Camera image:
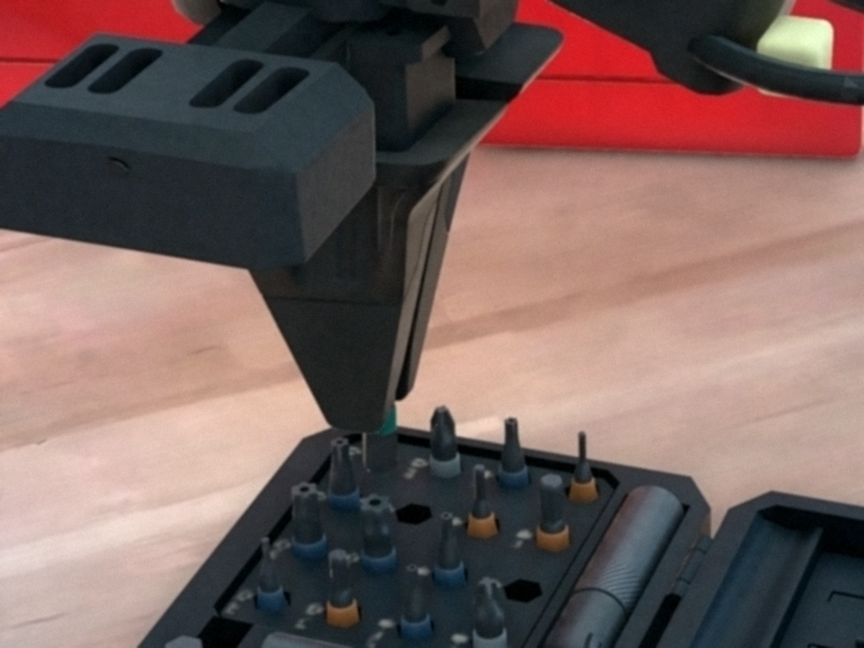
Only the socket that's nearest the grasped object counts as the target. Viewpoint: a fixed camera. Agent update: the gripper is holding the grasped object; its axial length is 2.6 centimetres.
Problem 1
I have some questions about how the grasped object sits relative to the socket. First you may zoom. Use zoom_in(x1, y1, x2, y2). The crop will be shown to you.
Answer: zoom_in(300, 370, 480, 550)
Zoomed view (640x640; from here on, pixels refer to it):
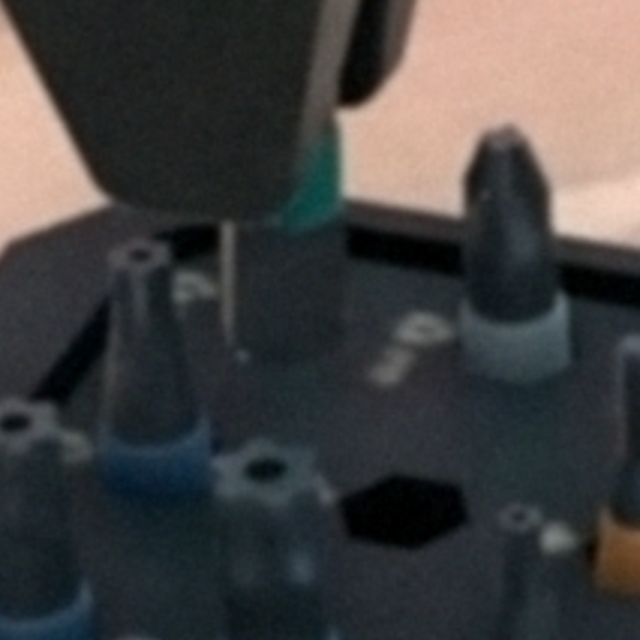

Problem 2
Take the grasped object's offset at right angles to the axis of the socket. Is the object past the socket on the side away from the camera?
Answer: No

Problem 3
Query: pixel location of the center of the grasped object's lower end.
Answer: (283, 340)

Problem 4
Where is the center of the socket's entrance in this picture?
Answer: (404, 512)

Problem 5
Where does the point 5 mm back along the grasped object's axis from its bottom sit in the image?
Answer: (284, 265)

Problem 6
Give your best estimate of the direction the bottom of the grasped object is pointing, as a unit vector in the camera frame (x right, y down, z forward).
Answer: [-0.02, 0.86, 0.51]

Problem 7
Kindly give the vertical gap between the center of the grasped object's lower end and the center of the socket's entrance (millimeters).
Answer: 13.4 mm

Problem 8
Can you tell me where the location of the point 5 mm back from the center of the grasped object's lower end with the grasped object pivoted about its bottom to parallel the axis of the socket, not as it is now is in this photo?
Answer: (278, 265)

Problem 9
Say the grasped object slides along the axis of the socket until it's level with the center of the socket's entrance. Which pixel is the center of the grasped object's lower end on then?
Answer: (297, 538)

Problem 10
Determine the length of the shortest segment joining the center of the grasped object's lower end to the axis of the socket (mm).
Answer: 6.5 mm
